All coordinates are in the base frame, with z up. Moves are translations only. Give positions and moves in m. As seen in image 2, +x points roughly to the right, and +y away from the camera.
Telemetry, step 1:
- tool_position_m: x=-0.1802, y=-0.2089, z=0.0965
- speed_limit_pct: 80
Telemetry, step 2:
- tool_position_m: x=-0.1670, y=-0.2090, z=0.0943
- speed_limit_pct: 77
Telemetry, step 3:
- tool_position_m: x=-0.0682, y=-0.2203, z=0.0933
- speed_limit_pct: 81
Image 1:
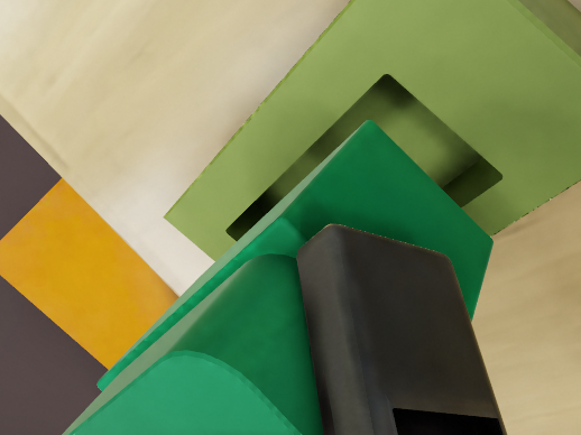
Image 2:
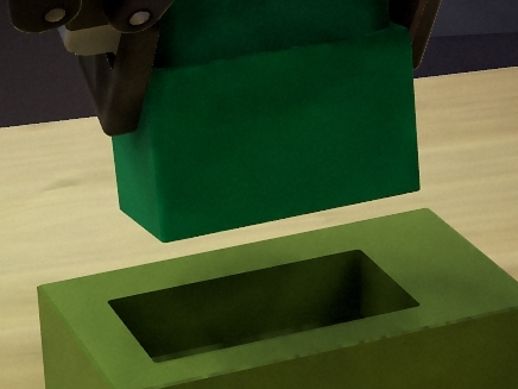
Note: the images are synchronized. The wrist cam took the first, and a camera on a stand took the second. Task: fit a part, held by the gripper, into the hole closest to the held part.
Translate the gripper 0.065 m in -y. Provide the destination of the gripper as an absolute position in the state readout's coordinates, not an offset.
x=-0.0682, y=-0.2853, z=0.0933
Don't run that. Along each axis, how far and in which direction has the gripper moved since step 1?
x=0.1120, y=-0.0114, z=-0.0032
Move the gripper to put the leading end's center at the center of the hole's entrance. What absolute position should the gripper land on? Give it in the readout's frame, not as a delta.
x=-0.0704, y=-0.2222, z=0.0679
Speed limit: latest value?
81%
